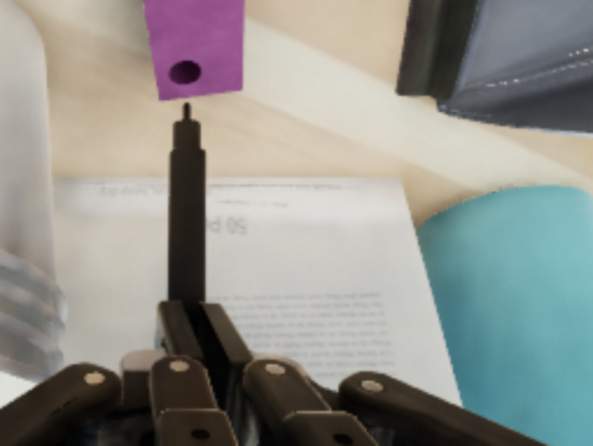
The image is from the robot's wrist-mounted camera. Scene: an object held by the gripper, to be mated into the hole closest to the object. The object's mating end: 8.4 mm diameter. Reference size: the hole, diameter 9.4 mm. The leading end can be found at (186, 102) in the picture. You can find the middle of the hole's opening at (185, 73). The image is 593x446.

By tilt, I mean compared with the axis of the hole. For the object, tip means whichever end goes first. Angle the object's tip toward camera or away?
away

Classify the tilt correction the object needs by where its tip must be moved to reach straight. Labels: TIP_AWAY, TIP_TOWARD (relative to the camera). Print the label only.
TIP_AWAY

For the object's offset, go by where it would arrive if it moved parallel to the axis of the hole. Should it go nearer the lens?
Yes

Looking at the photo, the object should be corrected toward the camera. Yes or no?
Yes

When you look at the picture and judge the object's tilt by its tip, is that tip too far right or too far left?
The tip is too far right.

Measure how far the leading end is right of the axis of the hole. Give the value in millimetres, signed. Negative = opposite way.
0.1

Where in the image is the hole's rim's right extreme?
(201, 71)

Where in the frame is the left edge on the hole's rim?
(168, 74)

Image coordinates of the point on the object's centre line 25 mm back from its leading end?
(186, 182)

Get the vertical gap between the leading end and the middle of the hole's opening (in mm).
2.9

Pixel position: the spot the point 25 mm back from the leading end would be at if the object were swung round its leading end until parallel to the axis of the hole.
(190, 171)

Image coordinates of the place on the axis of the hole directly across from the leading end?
(185, 80)

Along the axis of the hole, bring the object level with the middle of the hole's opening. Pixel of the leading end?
(186, 95)
